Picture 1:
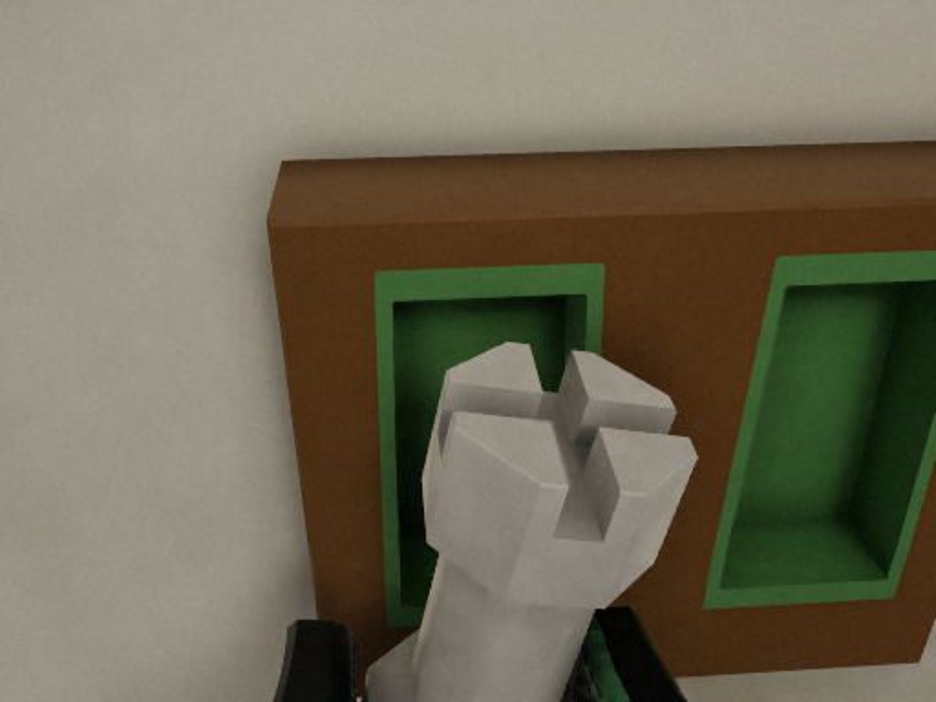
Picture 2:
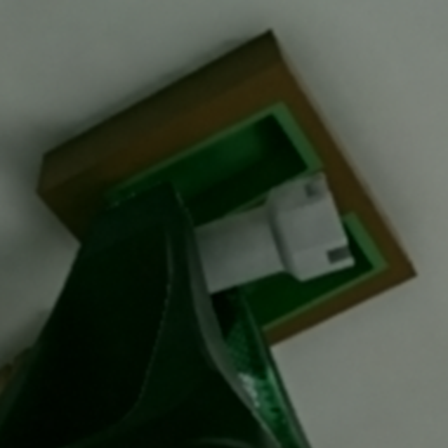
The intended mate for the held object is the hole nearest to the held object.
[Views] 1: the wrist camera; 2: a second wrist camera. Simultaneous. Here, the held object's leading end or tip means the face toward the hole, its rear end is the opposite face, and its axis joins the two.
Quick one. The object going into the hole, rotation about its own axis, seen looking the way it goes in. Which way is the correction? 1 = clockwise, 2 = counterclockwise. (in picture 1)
2

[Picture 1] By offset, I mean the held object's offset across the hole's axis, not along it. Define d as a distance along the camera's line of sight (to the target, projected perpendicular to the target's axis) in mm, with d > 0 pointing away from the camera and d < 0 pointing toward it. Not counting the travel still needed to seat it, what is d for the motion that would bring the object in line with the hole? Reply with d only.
4.8

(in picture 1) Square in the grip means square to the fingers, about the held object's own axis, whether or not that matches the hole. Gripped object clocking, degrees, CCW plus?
-9.9°

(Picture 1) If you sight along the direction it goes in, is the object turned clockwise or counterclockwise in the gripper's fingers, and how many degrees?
Clockwise, 9.9 degrees

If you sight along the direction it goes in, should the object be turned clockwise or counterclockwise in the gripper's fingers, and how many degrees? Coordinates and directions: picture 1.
Counterclockwise, 9.9 degrees
